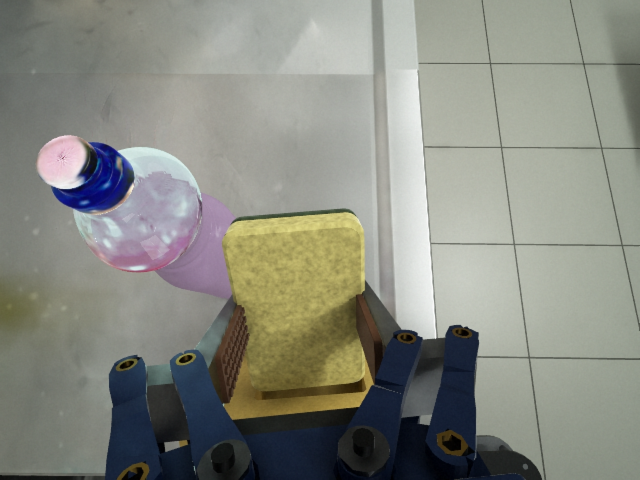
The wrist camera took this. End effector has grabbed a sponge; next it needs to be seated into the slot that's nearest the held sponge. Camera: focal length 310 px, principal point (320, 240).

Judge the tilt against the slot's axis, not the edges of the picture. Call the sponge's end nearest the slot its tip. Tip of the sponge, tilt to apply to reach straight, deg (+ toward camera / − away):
12°

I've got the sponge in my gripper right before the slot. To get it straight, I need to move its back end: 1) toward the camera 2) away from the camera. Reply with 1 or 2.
2

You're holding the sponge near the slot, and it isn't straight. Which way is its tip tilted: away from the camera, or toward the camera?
away

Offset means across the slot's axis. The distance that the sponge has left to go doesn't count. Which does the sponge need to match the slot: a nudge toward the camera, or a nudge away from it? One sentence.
It needs a nudge away from the camera.

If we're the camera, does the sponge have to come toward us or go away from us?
away from us

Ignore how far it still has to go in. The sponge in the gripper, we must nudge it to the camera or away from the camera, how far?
Away from the camera, 2.2 mm.
